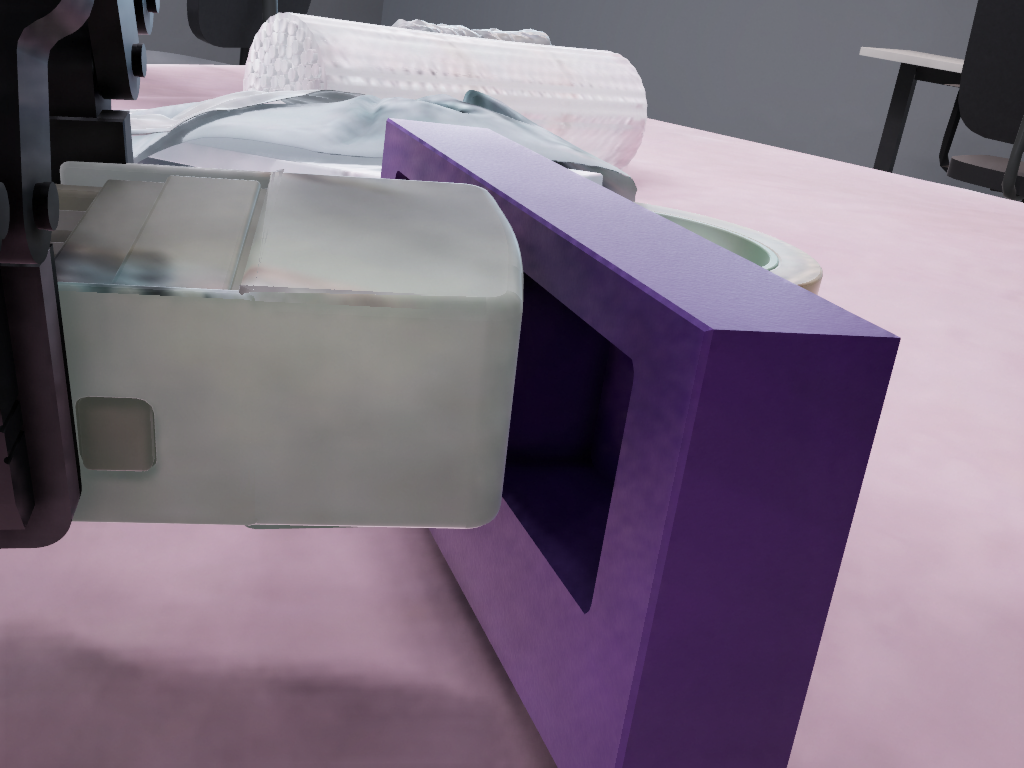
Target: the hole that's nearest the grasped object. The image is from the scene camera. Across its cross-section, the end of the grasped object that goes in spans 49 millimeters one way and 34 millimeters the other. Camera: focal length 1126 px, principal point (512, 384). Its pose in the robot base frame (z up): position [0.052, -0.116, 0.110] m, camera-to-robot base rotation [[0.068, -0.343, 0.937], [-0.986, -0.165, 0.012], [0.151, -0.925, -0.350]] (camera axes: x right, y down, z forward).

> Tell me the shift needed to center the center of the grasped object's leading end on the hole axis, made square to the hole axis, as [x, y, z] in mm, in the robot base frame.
[-5.3, -2.2, -9.7]
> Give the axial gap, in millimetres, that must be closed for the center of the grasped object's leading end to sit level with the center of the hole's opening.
5.0 mm
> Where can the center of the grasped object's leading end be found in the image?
(509, 344)
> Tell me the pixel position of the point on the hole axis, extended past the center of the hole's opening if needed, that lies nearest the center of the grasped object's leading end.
(511, 420)
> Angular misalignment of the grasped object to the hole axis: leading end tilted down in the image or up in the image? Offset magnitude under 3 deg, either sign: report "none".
none
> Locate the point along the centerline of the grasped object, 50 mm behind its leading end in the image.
(160, 329)
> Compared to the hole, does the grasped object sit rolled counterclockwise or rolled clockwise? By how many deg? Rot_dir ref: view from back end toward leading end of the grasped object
Clockwise, 8 deg
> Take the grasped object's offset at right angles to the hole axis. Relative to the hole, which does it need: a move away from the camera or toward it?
toward
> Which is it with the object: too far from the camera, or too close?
Too far from the camera, 1.8 mm.
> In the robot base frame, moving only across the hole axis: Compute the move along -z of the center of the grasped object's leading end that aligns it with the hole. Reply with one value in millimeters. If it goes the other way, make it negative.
9.7
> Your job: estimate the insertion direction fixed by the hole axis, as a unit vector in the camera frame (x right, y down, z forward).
[0.94, 0.02, 0.35]
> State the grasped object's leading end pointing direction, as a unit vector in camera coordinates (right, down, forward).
[0.99, 0.04, 0.14]
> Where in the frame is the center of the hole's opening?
(543, 420)
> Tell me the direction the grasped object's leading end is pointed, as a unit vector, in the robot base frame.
[0.18, -0.98, 0.07]
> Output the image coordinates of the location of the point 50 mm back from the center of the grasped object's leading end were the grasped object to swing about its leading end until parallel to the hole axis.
(155, 331)
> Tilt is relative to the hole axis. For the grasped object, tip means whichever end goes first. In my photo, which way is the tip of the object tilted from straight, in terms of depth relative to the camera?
Toward the camera
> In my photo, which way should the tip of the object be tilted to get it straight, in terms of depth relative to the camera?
Away from the camera
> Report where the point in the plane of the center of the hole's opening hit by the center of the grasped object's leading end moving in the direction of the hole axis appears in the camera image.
(540, 345)
